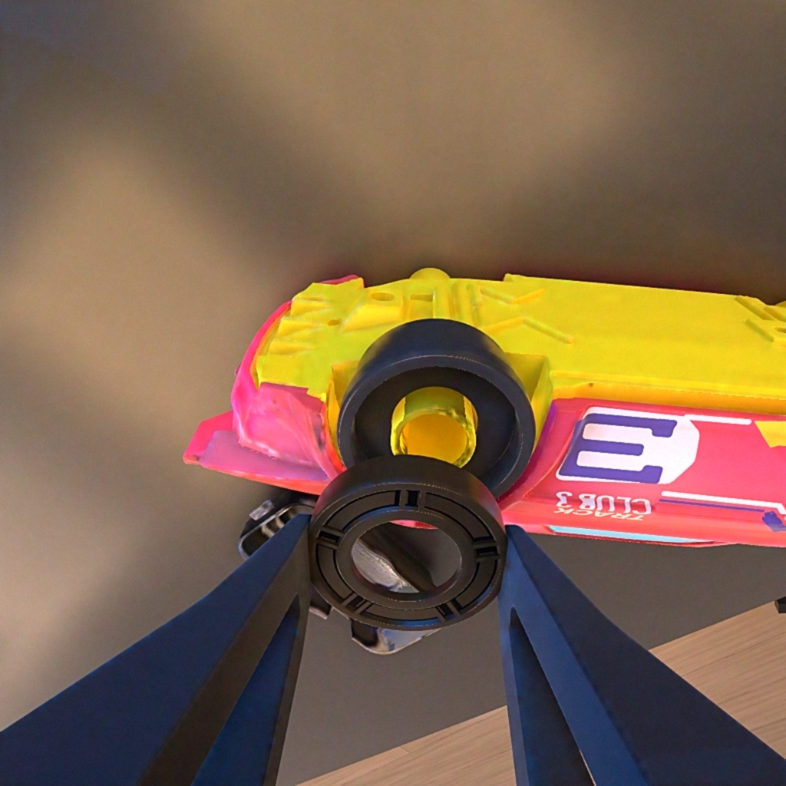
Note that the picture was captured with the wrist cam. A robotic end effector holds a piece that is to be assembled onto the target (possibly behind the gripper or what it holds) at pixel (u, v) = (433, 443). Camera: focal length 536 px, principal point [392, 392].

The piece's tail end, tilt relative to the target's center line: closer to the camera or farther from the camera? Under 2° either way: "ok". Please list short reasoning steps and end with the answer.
If it were straight, the piece would be seen about 45° from end-on
It's seen about 44° from end-on
Its tail end leans 45 - 44 = 1° closer to the camera, so its leading end points farther from the camera
Final answer: ok

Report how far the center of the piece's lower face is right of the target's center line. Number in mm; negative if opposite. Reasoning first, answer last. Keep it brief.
Leading end at [407, 531], target at [433, 443]
Gap along the axis ≈ 23.8 mm
Pushed straight on, it lands at [409, 459]
Its miss has a component of 23.1 px left
Scale that way ≈ 4.21 px/mm
Offset = 23.1 / 4.21 = 5.5 mm
Final answer: -5.5

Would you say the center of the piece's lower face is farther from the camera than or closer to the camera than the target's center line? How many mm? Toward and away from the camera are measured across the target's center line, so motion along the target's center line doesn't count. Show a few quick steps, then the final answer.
Leading end at [407, 531], target at [433, 443]
Gap along the axis ≈ 23.8 mm
Pushed straight on, it lands at [409, 459]
Its miss has a component of 16.1 px farther from the camera
Scale that way ≈ 3.41 px/mm
Offset = 16.1 / 3.41 = 4.7 mm
Final answer: Farther, 4.7 mm
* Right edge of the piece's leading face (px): [503, 533]
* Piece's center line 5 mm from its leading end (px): [406, 549]
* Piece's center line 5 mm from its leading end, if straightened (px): [406, 550]
